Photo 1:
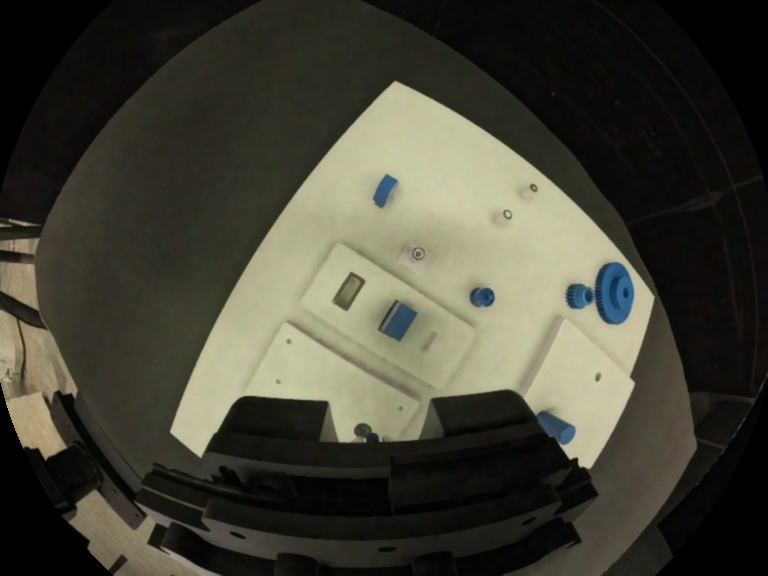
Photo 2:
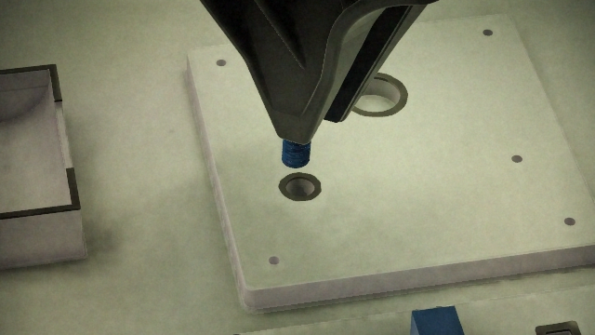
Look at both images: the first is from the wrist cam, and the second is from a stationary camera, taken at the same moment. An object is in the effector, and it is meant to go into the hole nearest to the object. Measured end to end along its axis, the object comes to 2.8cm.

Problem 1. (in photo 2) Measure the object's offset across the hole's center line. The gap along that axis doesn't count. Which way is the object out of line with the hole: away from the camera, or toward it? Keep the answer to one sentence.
It is out of line toward the camera.
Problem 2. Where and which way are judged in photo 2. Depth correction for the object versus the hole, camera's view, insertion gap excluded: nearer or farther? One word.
farther
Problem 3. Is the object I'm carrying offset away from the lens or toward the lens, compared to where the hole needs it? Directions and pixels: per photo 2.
It's offset toward the lens.
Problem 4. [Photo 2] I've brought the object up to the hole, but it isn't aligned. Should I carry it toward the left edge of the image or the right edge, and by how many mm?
The right edge, 2 mm
